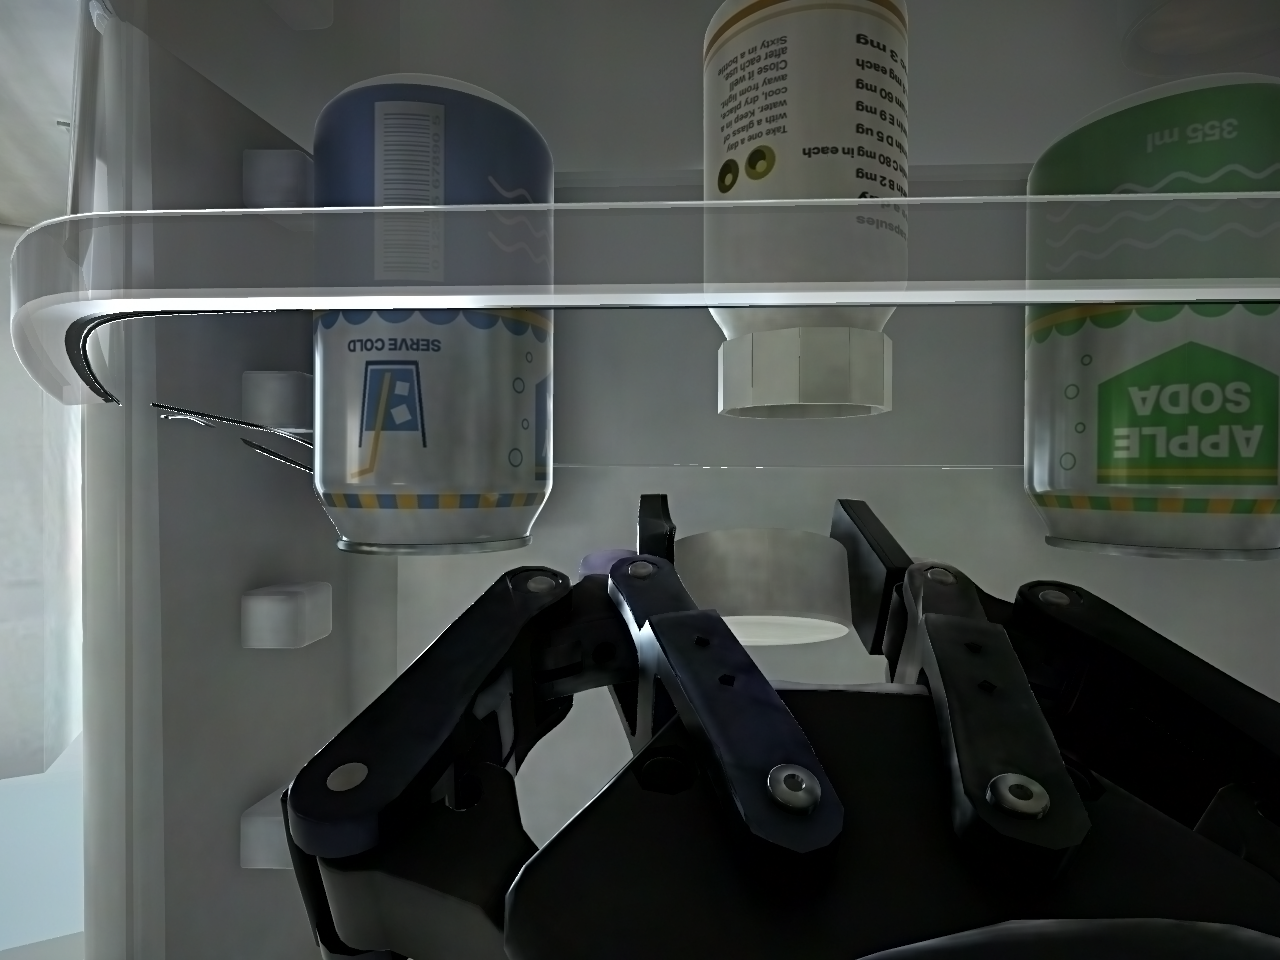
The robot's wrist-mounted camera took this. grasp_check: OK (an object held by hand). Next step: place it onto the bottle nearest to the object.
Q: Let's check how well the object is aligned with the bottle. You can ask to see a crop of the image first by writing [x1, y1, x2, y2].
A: [570, 330, 980, 740]
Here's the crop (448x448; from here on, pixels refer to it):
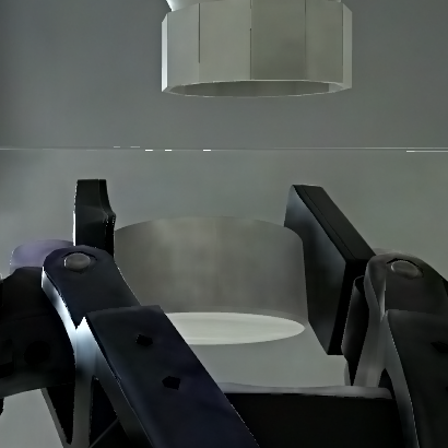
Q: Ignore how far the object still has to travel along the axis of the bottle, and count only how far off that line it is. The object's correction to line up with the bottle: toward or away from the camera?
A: Toward
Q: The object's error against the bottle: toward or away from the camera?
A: Away
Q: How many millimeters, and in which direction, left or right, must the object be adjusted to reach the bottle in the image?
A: 11.2 mm, right
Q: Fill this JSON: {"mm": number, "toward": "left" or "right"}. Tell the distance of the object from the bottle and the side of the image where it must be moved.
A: {"mm": 11.2, "toward": "right"}
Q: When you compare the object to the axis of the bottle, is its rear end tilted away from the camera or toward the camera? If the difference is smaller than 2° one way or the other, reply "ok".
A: toward
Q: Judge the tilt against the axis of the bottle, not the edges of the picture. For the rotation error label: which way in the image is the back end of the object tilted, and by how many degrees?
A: Right, 3°
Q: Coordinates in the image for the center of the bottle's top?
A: (253, 90)
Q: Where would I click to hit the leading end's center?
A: (198, 245)
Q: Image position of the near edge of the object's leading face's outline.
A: (192, 215)
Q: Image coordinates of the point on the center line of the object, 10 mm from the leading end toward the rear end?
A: (200, 290)
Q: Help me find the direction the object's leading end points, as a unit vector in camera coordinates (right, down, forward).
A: [0.03, -0.93, 0.37]
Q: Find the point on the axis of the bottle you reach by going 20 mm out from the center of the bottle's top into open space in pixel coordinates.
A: (252, 186)
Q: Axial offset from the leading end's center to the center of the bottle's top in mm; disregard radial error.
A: 33.8 mm
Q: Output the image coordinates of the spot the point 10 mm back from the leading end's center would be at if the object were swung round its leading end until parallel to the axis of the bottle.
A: (198, 290)
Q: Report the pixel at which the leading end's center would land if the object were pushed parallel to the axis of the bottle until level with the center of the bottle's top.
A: (200, 94)
